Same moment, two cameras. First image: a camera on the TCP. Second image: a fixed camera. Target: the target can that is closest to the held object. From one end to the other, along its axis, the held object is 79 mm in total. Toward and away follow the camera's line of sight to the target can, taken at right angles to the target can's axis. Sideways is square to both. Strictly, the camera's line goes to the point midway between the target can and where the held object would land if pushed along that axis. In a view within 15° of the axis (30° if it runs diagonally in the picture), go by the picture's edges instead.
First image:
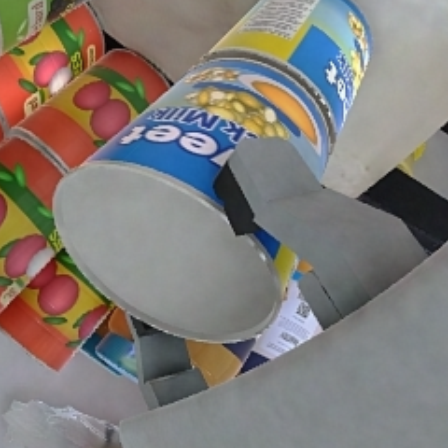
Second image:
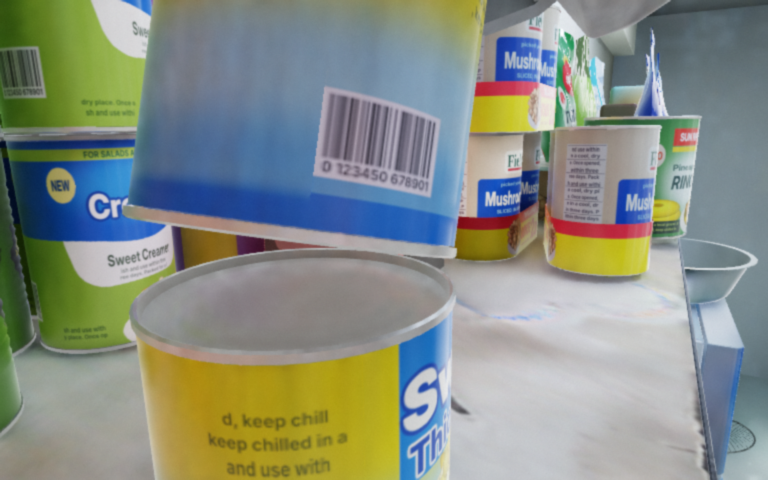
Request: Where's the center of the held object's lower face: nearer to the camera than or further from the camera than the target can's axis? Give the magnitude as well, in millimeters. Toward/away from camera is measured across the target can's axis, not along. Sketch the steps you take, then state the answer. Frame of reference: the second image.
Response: The second image: leading end at (298, 237), target can at (300, 284)
The first image: leading end at (243, 138), target can at (254, 121)
Let g be the gap along the axis, d the offset away from the second image's camera, and s the offset to the right in the second image
s ≈ 0.1 mm
In the second image it looks 11.3 mm out along the axis: 0.95 g + 0.31 d = 11.3
In the first image it looks 8.9 mm out along the axis: 0.76 g - 0.51 d - 0.41 s = 8.9
Solving: g = 11.9 mm, d = 0.1 mm
=> Further, 0.1 mm
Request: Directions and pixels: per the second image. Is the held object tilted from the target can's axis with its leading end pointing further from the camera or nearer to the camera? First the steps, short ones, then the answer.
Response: If it were straight, the held object would be seen about 77° from end-on
It's seen about 89° from end-on
Its rear end leans 89 - 77 = 12° further from the camera, so its leading end points nearer to the camera
=> Nearer
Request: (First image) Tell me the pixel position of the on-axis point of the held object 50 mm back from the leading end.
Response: (194, 211)
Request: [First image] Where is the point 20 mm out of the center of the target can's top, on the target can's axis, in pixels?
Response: (234, 150)
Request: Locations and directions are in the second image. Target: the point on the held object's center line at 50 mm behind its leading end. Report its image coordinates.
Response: (325, 28)
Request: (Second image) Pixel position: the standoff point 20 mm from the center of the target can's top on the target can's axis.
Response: (295, 203)
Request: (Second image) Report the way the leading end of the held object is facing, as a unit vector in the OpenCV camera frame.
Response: [-0.13, 0.99, 0.01]
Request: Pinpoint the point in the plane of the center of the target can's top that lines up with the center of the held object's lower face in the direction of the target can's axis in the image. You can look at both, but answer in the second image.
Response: (301, 284)
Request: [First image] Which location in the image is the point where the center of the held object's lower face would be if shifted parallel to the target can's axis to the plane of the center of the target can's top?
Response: (255, 121)
